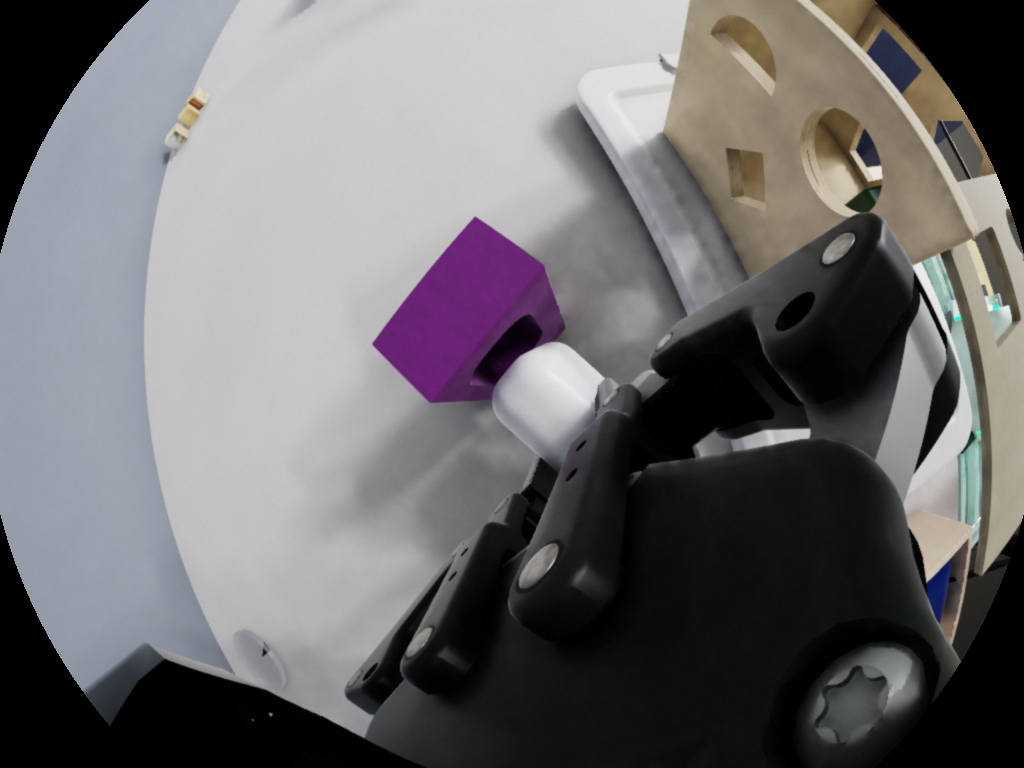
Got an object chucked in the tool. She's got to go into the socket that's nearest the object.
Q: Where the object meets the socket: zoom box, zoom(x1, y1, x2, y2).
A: zoom(430, 270, 610, 450)
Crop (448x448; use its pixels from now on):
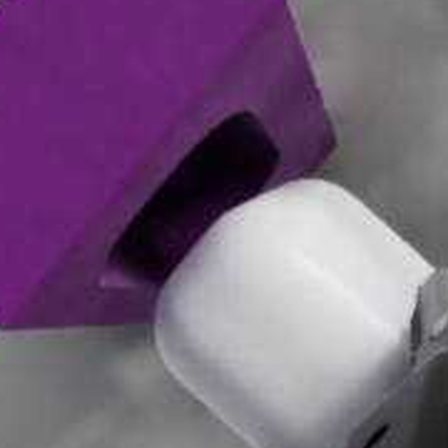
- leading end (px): (221, 231)
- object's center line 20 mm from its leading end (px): (319, 319)
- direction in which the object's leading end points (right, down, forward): [-0.74, -0.67, 0.08]
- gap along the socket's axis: 5.1 mm
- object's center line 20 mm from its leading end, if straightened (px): (320, 318)
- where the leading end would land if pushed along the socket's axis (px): (197, 210)
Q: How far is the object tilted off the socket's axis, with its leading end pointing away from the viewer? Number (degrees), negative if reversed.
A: -5
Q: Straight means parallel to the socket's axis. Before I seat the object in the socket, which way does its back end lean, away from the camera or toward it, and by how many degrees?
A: Away from the camera, by 5 degrees.
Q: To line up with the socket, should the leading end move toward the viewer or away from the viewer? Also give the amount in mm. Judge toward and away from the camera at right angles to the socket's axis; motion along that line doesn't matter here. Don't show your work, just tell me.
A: 2.4 mm away
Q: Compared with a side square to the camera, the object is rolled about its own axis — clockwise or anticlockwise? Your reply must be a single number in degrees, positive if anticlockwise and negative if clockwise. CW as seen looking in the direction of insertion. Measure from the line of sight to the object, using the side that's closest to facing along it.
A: 17
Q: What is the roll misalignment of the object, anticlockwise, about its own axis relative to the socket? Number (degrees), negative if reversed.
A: 13
